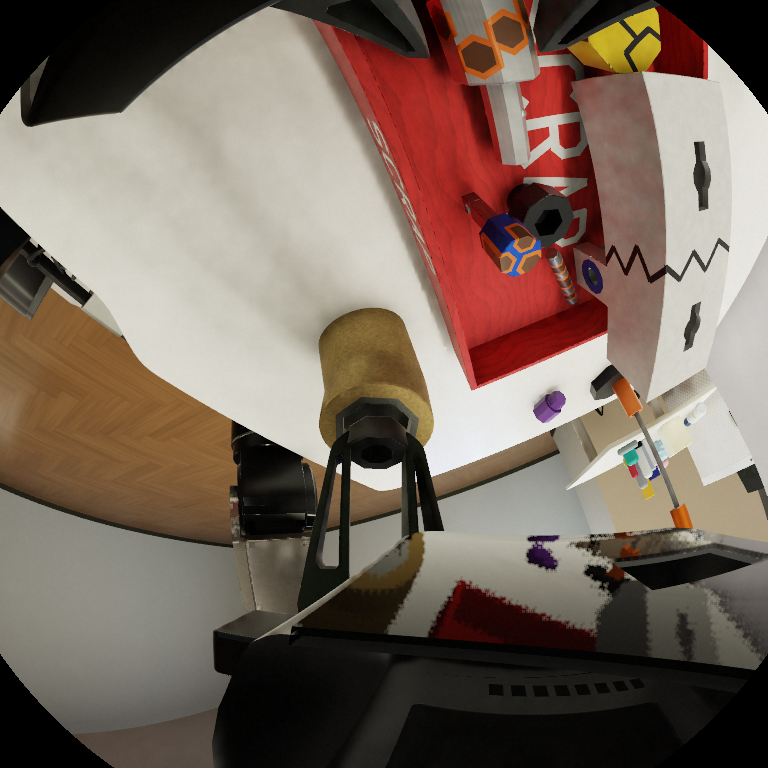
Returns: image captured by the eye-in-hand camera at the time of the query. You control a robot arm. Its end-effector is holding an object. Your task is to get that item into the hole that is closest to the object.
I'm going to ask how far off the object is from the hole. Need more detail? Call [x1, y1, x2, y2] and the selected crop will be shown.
[300, 340, 450, 490]
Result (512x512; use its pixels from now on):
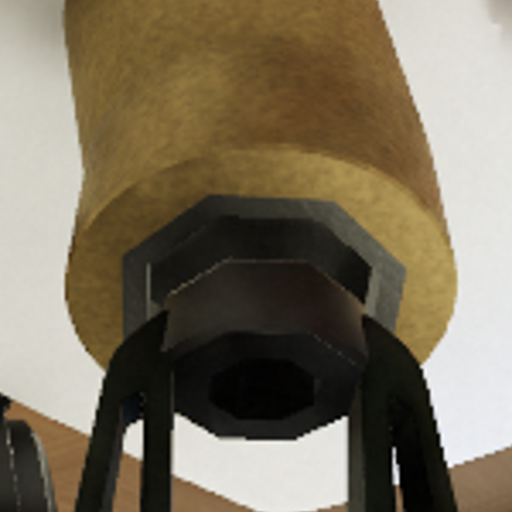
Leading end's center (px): (262, 319)
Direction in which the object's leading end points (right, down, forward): [-0.03, -0.68, 0.73]
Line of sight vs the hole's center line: 44 degrees
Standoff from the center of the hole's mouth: 4 mm
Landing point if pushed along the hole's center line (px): (261, 294)
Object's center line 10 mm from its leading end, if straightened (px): (262, 378)

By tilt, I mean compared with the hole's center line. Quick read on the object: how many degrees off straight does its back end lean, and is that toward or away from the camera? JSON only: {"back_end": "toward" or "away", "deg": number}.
{"back_end": "away", "deg": 7}

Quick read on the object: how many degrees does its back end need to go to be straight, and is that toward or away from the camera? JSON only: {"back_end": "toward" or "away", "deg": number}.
{"back_end": "toward", "deg": 7}

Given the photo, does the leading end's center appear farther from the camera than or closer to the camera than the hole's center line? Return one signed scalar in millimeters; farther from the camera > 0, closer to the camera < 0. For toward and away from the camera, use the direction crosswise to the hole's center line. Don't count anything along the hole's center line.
-2

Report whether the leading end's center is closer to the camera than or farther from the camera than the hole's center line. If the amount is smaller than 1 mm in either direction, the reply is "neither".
Closer
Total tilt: 7 degrees
